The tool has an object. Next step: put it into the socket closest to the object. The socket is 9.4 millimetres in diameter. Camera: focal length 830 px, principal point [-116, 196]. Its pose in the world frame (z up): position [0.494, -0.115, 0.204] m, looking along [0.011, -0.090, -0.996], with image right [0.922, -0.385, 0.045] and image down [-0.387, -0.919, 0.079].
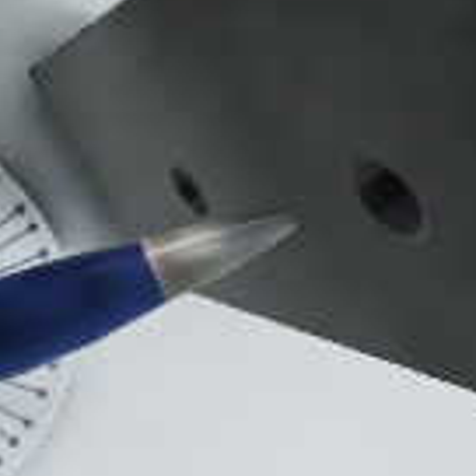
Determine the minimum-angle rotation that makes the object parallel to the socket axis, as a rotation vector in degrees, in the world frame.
[-2, 17, 4]
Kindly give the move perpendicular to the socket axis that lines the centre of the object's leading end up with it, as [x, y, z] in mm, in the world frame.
[0.3, -2.8, 1.4]
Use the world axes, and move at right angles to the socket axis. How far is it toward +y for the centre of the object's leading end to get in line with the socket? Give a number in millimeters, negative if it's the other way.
-2.8
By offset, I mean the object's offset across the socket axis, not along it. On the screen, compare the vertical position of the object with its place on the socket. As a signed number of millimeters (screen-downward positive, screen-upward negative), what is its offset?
-3.1 mm
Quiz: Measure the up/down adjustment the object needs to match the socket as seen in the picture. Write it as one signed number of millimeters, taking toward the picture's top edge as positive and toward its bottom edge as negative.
-3.1 mm
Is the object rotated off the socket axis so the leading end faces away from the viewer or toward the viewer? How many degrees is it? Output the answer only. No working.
15° toward
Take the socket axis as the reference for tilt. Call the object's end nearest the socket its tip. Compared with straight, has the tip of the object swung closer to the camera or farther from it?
closer
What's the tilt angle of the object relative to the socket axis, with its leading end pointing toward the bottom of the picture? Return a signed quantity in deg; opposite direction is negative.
10
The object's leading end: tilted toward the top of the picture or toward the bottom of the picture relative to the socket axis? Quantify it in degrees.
10° down
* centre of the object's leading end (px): [290, 218]
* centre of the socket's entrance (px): [386, 198]
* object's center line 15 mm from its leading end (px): [153, 270]
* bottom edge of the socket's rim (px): [415, 237]
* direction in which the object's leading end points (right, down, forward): [0.87, -0.40, -0.29]
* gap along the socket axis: 9.3 mm
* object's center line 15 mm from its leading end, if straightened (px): [167, 288]
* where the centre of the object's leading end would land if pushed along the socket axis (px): [366, 174]
